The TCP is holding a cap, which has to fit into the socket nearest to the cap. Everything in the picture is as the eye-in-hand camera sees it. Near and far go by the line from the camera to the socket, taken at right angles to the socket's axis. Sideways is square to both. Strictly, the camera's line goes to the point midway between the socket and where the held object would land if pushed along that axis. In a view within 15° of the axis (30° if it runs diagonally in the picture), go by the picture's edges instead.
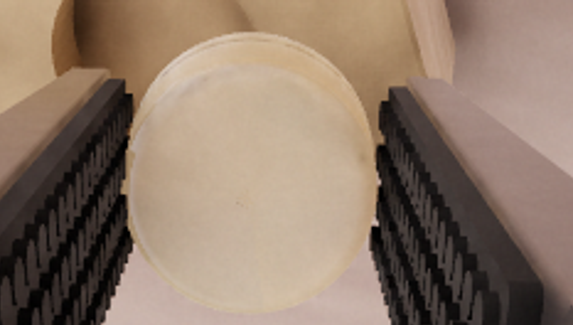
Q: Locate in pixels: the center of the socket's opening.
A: (156, 67)
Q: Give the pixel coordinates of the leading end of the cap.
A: (250, 157)
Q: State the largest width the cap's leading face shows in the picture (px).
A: 241
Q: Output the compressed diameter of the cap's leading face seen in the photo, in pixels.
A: 239
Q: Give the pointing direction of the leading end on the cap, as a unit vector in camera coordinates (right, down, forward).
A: [0.02, -0.50, 0.87]
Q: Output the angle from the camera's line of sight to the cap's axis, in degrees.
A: 15
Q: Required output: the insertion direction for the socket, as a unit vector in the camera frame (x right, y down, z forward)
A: [0.18, -0.68, 0.71]
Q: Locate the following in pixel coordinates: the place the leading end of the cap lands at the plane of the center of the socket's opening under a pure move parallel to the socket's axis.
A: (279, 78)
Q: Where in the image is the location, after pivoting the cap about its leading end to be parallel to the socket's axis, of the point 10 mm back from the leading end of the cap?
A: (235, 199)
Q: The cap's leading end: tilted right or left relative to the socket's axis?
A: Left
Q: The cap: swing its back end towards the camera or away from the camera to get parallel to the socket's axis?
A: Away
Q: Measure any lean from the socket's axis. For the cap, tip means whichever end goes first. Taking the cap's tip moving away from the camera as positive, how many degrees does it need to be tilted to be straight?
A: -17°
